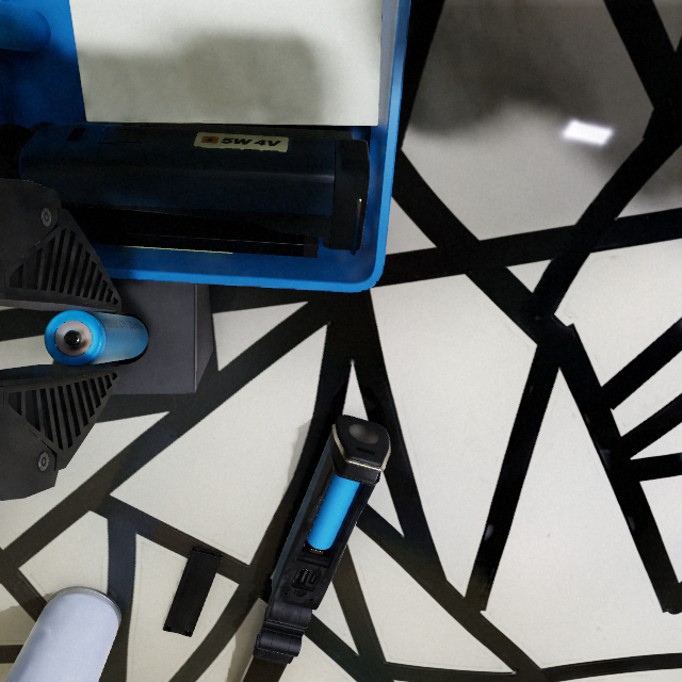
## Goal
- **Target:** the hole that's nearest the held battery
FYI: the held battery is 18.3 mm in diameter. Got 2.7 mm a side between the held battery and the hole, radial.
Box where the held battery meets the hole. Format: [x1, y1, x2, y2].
[40, 250, 190, 400]
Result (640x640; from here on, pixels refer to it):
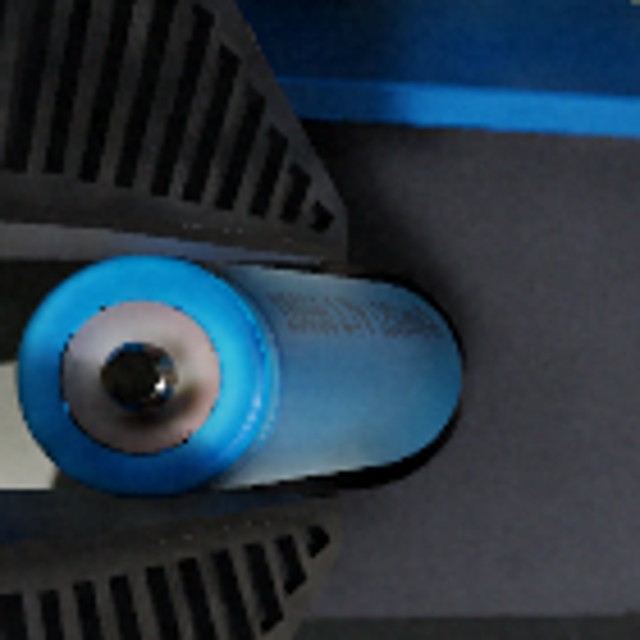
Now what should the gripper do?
Swing the held battery's back end 6° right, pivoting on its leading end. Move the held battery 0.39 cm left. Then slide it straight in.
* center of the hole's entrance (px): (351, 377)
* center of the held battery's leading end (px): (368, 373)
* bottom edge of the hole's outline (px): (351, 490)
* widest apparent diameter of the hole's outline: 237 px
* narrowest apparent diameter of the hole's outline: 224 px
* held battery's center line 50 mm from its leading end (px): (211, 375)
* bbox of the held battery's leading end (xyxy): [273, 281, 462, 465]
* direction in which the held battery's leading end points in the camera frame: [-0.10, -0.01, 0.99]
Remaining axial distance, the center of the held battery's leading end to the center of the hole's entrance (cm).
Hard to tell from nearly end-on: about 0.00 to 2.10 cm. A look from the side would settle it.
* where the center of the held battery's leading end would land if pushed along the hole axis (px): (389, 373)
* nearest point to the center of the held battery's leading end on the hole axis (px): (327, 377)
